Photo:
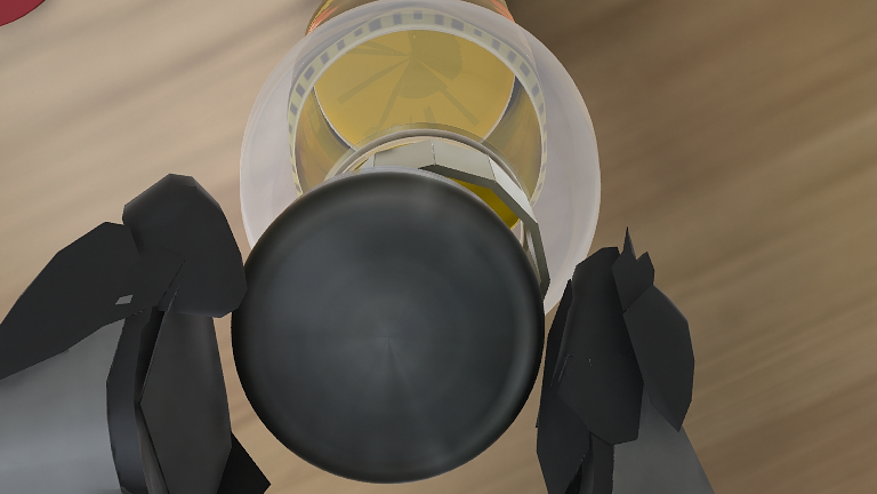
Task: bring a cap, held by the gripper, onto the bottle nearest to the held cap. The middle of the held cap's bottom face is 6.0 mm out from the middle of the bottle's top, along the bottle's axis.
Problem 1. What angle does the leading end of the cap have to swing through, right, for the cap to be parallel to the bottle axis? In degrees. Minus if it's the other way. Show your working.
Leading end at (389, 308)
10 mm back along its center line: (389, 322)
If it were straight, that would be at (388, 337)
The difference has a component of 0.8 px right
At about 7.38 px/mm, that's 0.8 / 7.38 = 0.1 mm
Its back end leans asin(0.1 / 10) = 1° that way, so its leading end points left
=> +1
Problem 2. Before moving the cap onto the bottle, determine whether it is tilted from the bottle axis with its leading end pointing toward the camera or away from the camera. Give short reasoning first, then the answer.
Leading end at (389, 308)
10 mm back along its center line: (389, 322)
If it were straight, that would be at (388, 337)
The difference has a component of 14.4 px toward the camera
At about 6.78 px/mm, that's 14.4 / 6.78 = 2.1 mm
Its back end leans asin(2.1 / 10) = 12° that way, so its leading end points away from the camera
=> Away
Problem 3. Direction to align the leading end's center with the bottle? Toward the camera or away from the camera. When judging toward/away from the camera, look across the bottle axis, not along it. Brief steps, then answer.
Leading end at (389, 308), bottle at (431, 279)
Gap along the axis ≈ 6.0 mm
Pushed straight on, it lands at (389, 293)
Its miss has a component of 12.5 px away from the camera
Scale that way ≈ 6.21 px/mm
Offset = 12.5 / 6.21 = 2.0 mm
=> Toward
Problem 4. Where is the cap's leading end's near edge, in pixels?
(384, 165)
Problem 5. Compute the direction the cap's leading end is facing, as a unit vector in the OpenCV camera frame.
[-0.04, -0.12, 0.99]
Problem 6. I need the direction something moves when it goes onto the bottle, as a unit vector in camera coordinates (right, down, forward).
[-0.04, -0.33, 0.94]
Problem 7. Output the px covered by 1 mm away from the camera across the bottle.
6.2
